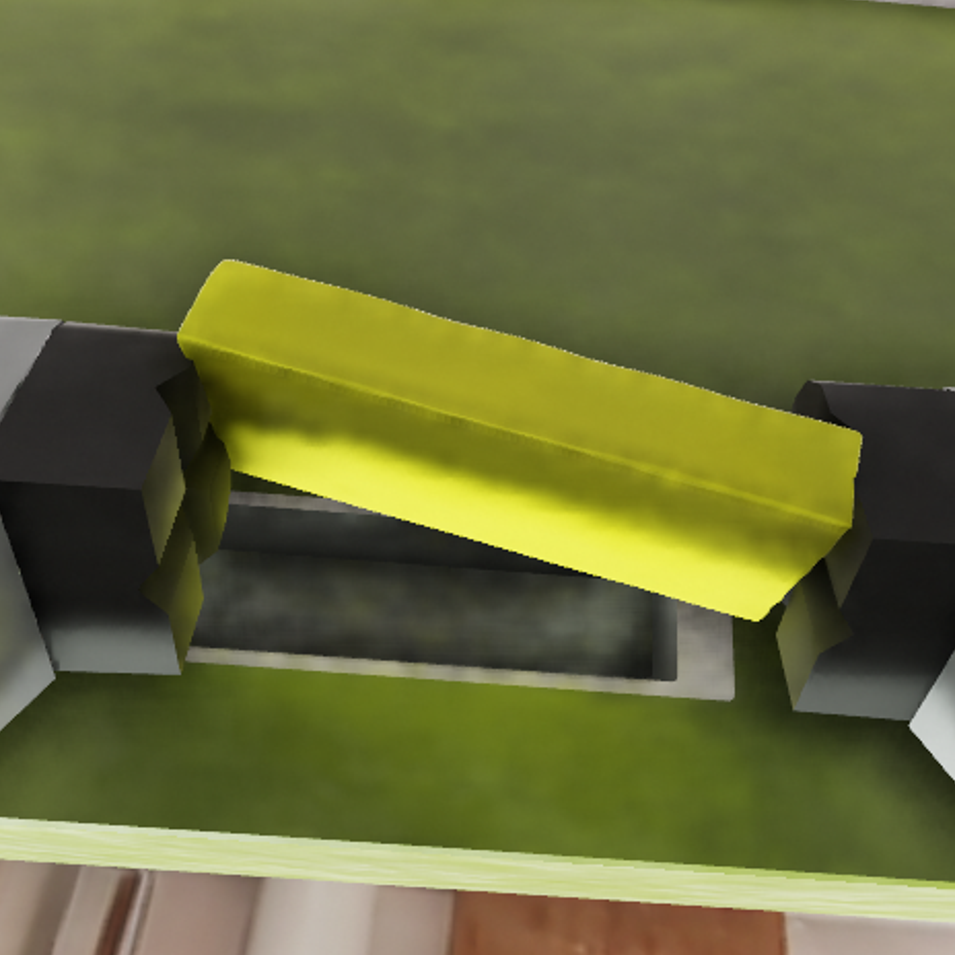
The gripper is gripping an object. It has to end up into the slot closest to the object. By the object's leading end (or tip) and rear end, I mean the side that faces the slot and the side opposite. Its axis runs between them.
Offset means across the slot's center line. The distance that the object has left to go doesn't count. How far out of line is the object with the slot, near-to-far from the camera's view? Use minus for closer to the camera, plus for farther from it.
+3.1 mm
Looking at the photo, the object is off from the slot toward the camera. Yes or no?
No
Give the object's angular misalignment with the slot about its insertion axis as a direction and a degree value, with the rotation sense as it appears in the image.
clockwise 12 deg
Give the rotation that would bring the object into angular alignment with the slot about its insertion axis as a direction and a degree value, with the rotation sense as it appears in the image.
anticlockwise 12 deg
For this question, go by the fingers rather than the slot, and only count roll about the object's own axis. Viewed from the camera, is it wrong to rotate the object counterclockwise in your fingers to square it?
No
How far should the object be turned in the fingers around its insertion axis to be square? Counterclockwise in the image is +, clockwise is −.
13°
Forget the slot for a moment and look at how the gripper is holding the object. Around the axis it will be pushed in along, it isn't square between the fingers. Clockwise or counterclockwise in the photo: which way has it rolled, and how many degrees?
clockwise, 13 degrees
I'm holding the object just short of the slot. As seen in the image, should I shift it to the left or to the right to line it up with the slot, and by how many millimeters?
To the left, 8.9 mm
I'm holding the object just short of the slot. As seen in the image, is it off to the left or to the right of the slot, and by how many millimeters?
To the right, 8.9 mm
